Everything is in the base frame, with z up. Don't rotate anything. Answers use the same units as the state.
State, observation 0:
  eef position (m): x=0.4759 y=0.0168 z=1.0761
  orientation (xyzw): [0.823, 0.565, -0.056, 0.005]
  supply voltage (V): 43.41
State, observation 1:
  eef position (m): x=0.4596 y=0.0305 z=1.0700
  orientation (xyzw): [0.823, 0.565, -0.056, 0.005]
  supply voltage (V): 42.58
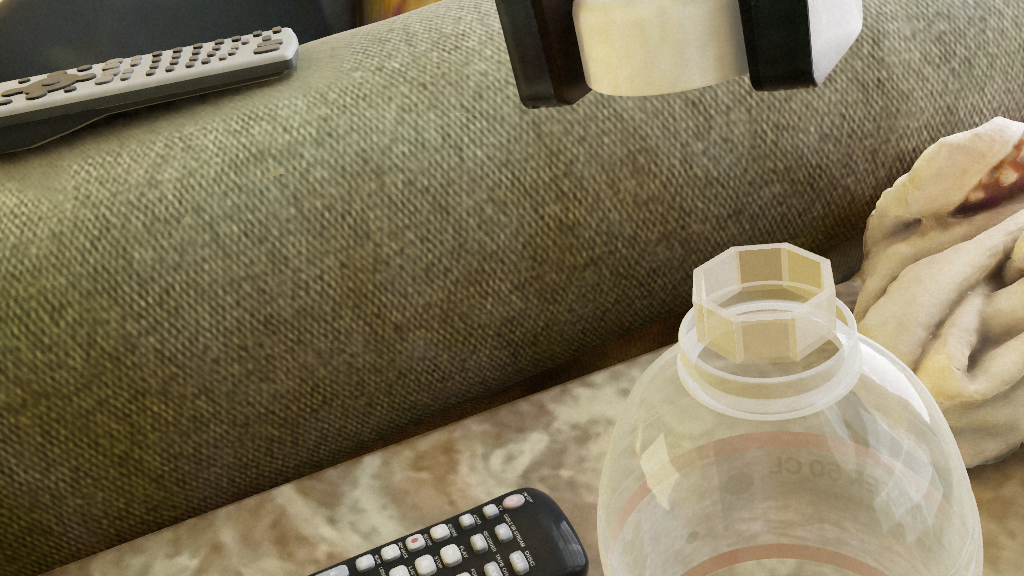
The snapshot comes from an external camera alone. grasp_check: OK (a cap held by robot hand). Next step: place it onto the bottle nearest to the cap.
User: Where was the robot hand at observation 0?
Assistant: x=0.4759 y=0.0168 z=1.0761
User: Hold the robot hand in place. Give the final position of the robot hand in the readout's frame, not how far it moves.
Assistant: x=0.4596 y=0.0305 z=1.0700
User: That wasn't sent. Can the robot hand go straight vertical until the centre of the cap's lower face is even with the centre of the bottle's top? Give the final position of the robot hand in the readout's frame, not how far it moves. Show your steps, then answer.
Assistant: Now at x=0.4596 y=0.0305 z=1.0700
Move by x=0.0000 y=0.0000 z=-0.0378
x: 0.4596 + 0.0000 = 0.4596
y: 0.0305 + 0.0000 = 0.0305
z: 1.0700 - 0.0378 = 1.0322
=> x=0.4596 y=0.0305 z=1.0322
